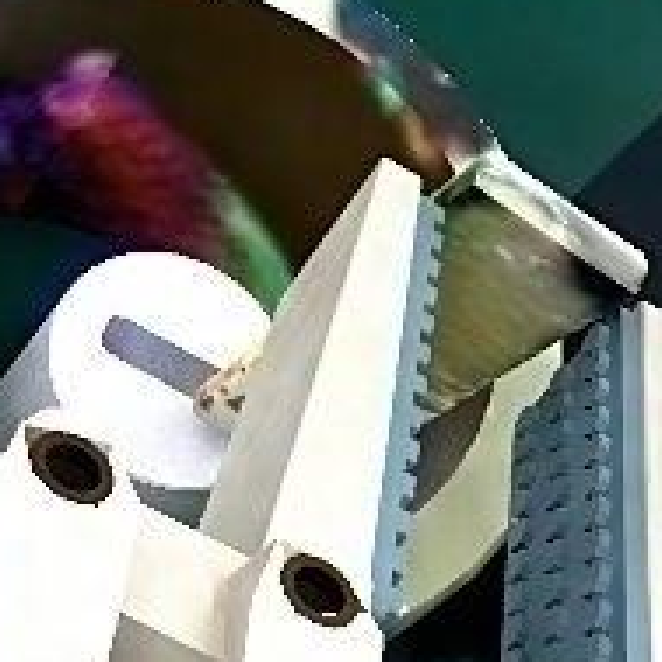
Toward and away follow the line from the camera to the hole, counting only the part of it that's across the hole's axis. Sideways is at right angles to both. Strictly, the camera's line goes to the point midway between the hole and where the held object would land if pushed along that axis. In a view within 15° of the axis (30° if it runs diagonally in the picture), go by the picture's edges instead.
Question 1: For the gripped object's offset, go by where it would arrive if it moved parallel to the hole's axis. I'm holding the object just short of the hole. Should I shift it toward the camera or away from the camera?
I should shift it away from the camera.
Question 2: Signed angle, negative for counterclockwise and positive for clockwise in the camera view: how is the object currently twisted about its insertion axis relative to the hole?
5°
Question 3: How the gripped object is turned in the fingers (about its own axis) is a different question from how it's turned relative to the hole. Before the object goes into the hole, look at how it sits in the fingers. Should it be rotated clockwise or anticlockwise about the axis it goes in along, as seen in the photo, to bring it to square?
It should be rotated anticlockwise.
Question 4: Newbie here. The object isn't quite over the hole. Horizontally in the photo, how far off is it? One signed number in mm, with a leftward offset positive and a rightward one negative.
-13.8 mm
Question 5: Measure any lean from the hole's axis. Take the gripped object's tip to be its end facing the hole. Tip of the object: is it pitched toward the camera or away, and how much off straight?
Away, 9°
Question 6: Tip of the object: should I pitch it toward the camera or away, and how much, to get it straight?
Toward, 9°
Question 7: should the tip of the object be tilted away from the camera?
no
